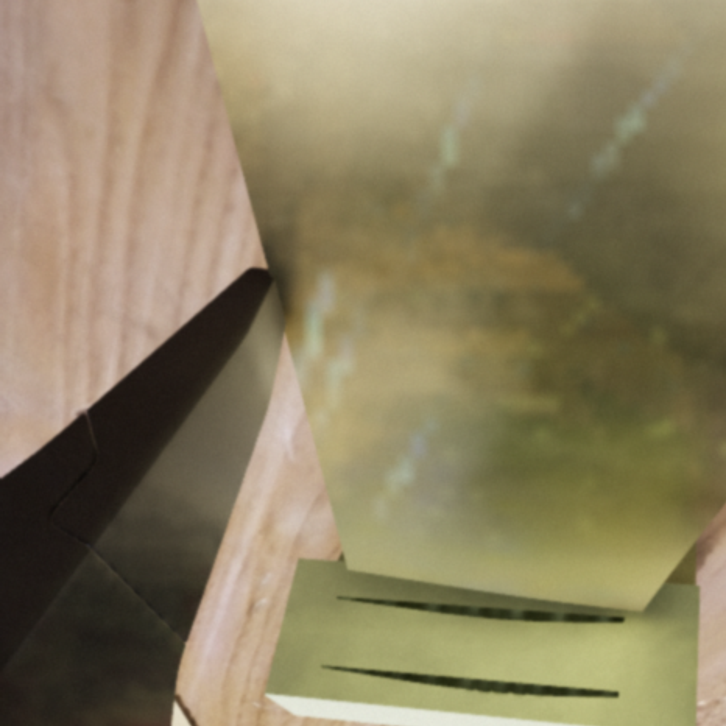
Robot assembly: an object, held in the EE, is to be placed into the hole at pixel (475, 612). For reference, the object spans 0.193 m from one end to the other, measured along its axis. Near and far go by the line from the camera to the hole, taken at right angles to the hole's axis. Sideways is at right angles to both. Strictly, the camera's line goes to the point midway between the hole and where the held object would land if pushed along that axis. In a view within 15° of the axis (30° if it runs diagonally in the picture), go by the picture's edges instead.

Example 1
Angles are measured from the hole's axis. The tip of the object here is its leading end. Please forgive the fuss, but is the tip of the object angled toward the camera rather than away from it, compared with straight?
No
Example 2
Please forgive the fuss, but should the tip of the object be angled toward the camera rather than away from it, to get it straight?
Yes
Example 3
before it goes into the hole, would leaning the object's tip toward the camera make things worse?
no
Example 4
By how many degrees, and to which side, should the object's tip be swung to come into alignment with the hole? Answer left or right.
10 degrees, right
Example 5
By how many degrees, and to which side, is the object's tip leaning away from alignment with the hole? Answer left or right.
10 degrees, left
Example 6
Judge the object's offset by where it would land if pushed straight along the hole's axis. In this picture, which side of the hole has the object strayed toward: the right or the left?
It has strayed toward the right.
